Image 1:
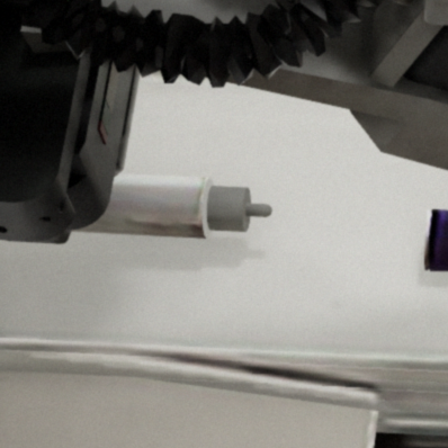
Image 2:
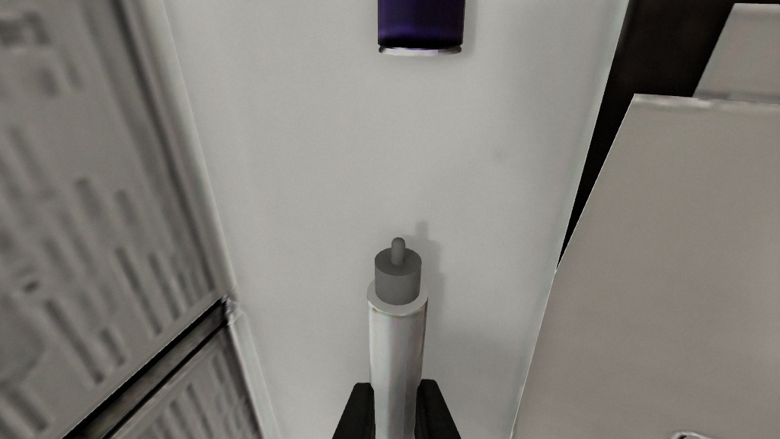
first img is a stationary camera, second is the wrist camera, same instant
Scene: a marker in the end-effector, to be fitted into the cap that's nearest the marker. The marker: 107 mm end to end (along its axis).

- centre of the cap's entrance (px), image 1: [426, 239]
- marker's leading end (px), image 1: [272, 210]
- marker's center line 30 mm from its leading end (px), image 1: [130, 204]
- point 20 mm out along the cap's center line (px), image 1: [330, 235]
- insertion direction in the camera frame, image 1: [1.00, 0.04, -0.05]
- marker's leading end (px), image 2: [398, 238]
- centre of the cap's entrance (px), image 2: [419, 50]
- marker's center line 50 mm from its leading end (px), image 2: [394, 398]
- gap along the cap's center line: 32.2 mm
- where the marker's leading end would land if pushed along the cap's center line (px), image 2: [399, 54]
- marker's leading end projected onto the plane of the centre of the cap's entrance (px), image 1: [427, 217]
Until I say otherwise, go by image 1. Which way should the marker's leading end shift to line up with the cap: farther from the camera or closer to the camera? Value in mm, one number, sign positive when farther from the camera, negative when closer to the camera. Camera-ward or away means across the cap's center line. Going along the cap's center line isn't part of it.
2.0
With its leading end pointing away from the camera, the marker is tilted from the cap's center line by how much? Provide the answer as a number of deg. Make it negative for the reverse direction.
-1
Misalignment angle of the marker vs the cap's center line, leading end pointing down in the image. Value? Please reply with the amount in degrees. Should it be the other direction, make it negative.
0
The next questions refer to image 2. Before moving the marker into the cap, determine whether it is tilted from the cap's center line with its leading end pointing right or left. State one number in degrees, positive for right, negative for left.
1
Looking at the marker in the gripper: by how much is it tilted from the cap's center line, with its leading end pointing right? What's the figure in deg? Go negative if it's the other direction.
1
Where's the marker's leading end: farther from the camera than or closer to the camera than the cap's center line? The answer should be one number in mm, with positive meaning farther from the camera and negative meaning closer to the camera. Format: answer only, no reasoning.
-4.0
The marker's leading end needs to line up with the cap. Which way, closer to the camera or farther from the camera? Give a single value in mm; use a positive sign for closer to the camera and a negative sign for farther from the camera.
-4.0
